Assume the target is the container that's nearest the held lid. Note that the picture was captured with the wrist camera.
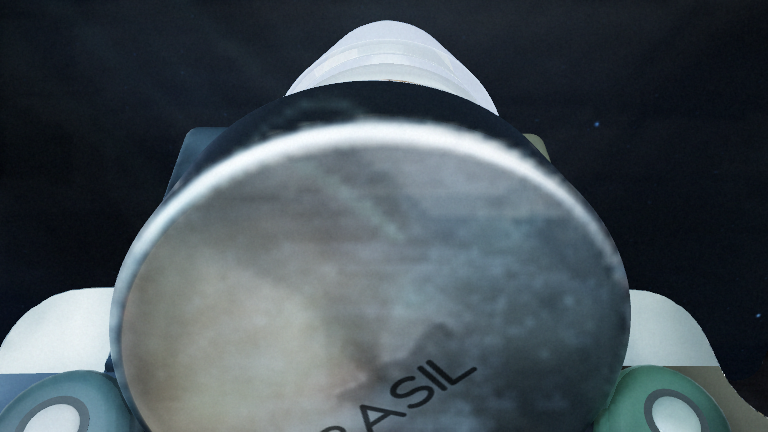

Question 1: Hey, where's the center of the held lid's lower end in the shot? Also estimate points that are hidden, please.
(372,282)
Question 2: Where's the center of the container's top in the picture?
(386,191)
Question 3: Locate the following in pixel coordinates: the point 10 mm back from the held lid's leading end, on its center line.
(375,346)
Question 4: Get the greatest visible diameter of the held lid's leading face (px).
411
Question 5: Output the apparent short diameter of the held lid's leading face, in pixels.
344
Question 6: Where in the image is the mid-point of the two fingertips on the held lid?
(365,167)
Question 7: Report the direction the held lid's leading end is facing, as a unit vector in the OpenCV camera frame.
[-0.05, -0.46, 0.89]
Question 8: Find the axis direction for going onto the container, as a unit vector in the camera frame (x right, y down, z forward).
[0.00, -0.41, 0.91]
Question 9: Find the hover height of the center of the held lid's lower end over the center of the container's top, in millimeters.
26
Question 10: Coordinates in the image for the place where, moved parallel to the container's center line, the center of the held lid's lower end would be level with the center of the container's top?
(376,195)
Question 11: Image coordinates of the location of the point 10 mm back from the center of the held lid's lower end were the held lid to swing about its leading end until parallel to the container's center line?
(369,341)
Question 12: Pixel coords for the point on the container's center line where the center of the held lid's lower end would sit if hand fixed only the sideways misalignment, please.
(386,277)
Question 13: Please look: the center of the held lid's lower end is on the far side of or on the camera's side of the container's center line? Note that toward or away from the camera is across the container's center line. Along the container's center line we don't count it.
Far side
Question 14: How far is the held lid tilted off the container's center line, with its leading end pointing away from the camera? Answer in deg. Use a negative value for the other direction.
-3
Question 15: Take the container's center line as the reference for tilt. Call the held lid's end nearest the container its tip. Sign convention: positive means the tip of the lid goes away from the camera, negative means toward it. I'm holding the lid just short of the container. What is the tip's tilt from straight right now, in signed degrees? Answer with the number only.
-3
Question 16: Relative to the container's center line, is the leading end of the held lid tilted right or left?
Left
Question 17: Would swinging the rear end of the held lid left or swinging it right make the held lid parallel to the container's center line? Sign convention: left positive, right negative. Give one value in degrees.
3
